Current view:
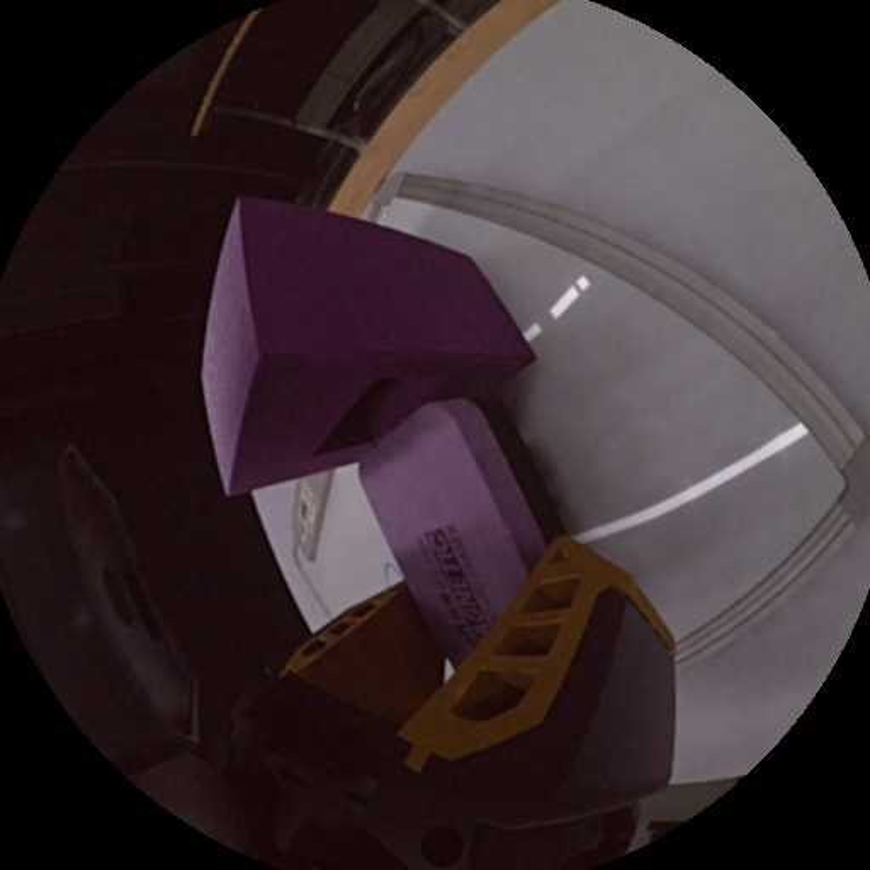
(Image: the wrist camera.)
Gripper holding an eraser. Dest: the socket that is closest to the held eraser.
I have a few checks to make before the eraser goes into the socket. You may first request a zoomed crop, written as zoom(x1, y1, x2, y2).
zoom(210, 250, 680, 720)
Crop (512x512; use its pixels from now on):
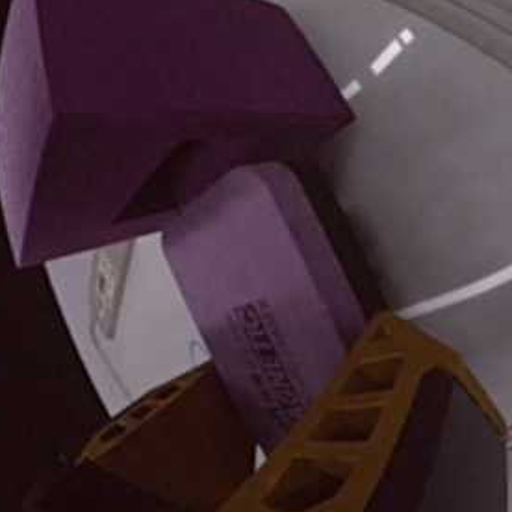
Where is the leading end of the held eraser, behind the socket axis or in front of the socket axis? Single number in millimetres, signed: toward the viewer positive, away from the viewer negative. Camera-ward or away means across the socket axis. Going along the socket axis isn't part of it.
-1
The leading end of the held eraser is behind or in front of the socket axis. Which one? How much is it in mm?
Behind, 1 mm
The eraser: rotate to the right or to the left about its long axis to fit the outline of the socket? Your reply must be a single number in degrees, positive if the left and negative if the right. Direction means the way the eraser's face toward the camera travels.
+2
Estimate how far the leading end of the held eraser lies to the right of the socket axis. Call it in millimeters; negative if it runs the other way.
+12
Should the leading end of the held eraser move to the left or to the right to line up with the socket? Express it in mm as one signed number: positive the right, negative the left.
-12
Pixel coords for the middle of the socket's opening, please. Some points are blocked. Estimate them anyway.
(178, 183)
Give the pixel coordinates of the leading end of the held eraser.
(225, 189)
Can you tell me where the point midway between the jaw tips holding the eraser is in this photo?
(306, 341)
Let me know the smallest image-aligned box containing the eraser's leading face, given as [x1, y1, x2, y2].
[164, 152, 294, 219]
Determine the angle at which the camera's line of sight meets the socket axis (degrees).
72°
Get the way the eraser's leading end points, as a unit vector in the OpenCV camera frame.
[-0.42, -0.89, 0.18]
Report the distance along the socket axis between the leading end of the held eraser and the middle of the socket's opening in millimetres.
7 mm
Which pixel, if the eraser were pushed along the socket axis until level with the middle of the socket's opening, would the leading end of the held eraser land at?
(216, 168)
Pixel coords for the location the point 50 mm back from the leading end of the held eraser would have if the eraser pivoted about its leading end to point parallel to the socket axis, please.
(296, 341)
